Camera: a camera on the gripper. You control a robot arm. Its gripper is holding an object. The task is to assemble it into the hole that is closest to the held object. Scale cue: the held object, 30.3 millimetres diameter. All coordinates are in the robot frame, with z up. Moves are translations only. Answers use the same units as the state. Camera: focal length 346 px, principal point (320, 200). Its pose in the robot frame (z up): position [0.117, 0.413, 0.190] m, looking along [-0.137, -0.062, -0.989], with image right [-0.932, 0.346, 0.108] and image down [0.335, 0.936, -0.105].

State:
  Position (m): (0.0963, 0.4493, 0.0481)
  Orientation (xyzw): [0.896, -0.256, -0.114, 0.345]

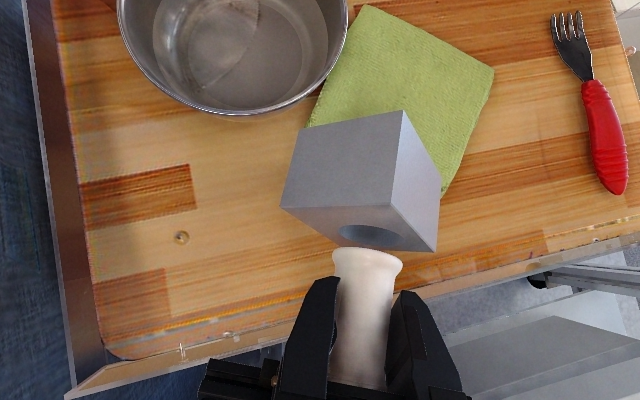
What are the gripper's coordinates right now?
(0.0963, 0.4493, 0.0481)
